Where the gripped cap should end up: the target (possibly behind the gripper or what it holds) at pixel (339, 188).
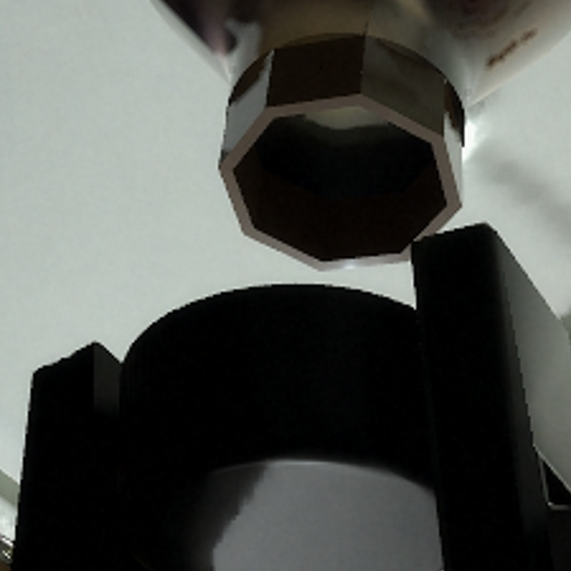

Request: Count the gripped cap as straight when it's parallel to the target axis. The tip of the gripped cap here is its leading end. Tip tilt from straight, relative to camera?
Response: 9° toward the camera.
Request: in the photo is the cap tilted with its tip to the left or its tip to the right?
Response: left
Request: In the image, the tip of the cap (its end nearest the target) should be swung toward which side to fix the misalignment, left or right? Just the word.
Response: right
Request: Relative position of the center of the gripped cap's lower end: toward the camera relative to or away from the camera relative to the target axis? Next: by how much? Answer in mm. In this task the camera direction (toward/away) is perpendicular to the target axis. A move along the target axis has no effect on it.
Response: 2.3 mm toward
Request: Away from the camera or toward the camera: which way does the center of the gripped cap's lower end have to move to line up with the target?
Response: away
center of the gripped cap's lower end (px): [293, 379]
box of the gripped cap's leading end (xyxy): [121, 280, 467, 462]
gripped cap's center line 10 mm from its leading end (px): [295, 480]
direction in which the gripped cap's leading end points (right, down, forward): [0.03, -0.77, 0.63]
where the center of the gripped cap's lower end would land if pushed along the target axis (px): [316, 169]
